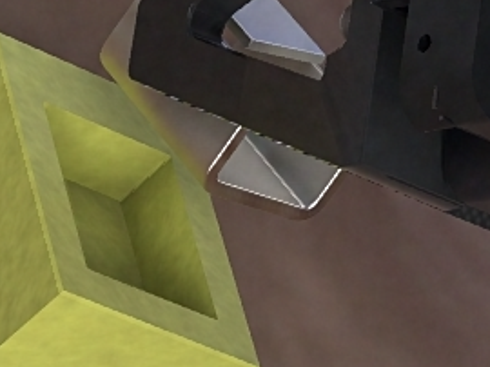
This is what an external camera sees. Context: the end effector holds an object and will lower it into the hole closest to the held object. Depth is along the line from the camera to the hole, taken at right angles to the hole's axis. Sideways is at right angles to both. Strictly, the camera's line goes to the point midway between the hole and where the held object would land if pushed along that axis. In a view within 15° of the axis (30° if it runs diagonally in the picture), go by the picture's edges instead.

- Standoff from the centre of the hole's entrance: 17 mm
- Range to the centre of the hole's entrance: 64.0 cm
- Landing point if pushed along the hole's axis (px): (127,208)

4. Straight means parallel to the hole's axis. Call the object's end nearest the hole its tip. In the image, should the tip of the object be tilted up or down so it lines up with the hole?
up

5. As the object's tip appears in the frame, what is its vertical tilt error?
Tip tilted down

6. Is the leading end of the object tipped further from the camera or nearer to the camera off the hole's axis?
Nearer

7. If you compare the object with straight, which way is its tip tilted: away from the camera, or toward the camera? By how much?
Toward the camera, 11 degrees

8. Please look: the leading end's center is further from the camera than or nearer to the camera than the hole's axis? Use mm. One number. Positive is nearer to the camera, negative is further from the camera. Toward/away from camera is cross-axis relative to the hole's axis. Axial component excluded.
0

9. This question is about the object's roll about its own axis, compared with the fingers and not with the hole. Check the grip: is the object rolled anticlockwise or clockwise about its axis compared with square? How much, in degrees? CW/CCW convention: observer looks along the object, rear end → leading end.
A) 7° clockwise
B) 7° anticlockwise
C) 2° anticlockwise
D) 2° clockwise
B
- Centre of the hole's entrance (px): (130,210)
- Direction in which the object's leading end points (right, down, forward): [-0.56, 0.77, 0.29]
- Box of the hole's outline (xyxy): [42, 100, 218, 320]
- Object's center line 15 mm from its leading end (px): (256,65)

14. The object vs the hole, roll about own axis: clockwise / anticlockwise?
Anticlockwise

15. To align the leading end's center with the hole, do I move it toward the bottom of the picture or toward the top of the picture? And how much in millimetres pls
1 mm down
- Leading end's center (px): (199,144)
